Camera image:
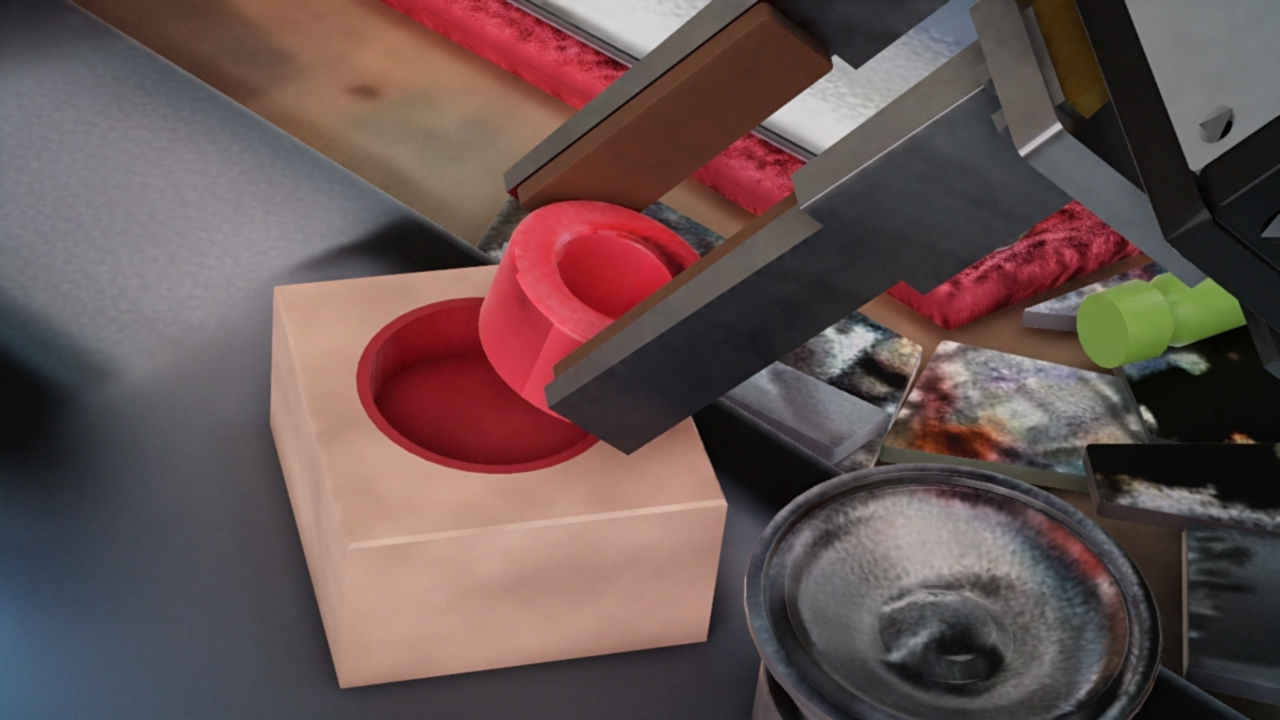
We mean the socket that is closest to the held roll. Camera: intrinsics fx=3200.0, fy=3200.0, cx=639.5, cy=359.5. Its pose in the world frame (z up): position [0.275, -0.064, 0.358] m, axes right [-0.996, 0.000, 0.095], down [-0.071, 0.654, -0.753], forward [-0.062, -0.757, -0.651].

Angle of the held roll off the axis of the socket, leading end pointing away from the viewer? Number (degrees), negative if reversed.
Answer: 1

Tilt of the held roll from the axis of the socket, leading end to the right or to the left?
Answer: left

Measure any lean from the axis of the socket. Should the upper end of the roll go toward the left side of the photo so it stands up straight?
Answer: Yes

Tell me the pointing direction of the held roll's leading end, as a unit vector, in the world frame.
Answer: [0.24, -0.03, -0.97]

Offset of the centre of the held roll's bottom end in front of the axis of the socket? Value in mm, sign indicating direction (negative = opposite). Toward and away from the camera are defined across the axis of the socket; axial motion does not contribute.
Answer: 0

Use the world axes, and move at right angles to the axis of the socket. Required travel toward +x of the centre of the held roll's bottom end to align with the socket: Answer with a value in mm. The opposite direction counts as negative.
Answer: 12

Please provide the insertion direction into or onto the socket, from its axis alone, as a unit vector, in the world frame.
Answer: [0.00, 0.00, -1.00]

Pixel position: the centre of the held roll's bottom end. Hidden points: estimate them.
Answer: [582, 352]

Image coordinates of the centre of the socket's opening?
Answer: [489, 382]

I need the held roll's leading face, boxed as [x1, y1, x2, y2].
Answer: [476, 275, 686, 433]

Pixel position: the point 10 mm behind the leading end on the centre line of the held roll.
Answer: [605, 302]

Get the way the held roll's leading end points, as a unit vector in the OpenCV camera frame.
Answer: [-0.33, 0.69, 0.64]

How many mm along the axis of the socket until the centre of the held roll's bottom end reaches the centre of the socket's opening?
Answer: 8 mm

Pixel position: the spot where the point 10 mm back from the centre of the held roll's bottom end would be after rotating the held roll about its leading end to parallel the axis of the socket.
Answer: [588, 298]
